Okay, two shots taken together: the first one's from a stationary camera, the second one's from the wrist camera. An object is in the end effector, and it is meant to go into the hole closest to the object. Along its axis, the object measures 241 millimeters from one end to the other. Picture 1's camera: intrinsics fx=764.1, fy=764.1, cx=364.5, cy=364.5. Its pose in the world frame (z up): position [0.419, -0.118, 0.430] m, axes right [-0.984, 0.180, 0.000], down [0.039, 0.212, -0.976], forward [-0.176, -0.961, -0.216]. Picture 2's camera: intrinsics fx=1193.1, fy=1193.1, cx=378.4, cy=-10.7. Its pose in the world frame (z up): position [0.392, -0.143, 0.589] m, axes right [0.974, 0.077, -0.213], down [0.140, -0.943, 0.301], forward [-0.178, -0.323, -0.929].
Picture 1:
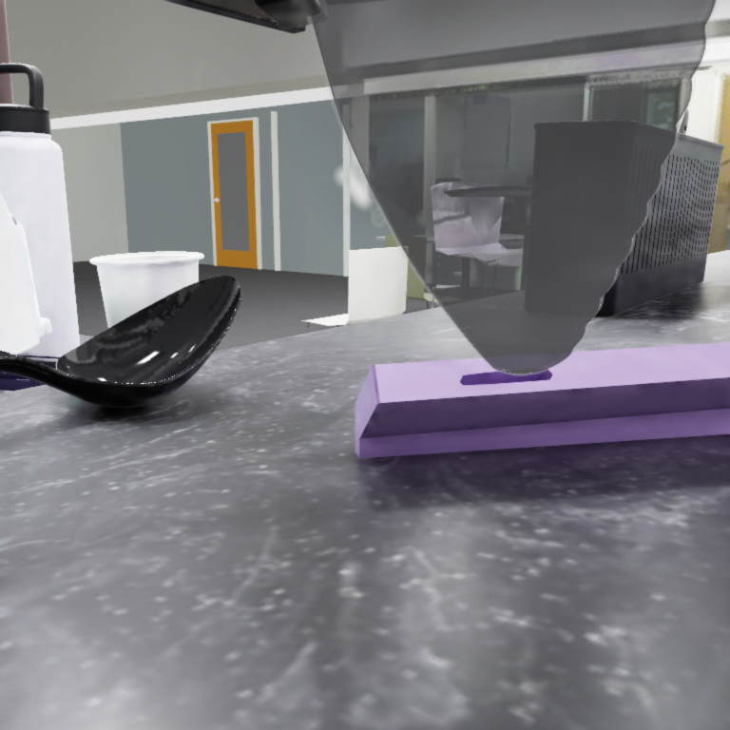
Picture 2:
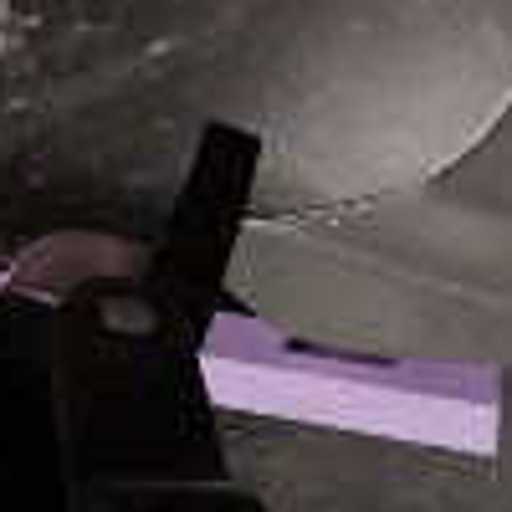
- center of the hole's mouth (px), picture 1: (506, 376)
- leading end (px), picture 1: (531, 372)
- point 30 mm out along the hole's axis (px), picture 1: (551, 327)
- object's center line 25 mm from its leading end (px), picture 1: (529, 315)
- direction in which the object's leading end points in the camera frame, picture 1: [0.20, 0.50, 0.84]
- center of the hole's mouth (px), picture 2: (339, 353)
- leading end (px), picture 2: (313, 340)
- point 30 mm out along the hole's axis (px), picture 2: (326, 291)
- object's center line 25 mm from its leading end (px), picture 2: (336, 324)
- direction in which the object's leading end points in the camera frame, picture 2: [-0.22, 0.38, 0.90]
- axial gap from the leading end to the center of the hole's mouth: 3.2 mm
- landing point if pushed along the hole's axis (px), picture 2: (315, 346)
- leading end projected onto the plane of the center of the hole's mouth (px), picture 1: (526, 377)
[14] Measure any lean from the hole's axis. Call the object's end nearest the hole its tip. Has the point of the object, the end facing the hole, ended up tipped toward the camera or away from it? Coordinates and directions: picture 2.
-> Away from it
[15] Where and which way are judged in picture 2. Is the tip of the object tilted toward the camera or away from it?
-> away
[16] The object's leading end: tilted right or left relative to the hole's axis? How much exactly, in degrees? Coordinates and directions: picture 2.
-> 12° left
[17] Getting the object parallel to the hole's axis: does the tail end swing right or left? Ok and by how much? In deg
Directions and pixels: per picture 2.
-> 12° left
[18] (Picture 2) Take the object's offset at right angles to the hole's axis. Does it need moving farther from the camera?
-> No.
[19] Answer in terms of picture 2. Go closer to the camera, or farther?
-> Closer.
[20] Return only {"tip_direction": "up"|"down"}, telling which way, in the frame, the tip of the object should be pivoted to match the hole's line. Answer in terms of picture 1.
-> {"tip_direction": "up"}
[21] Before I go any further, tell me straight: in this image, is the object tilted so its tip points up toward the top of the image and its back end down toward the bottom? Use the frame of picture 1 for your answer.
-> No
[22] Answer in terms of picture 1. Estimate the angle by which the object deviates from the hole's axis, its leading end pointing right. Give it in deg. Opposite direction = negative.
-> +20
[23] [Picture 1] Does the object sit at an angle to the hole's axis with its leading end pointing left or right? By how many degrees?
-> 20° right
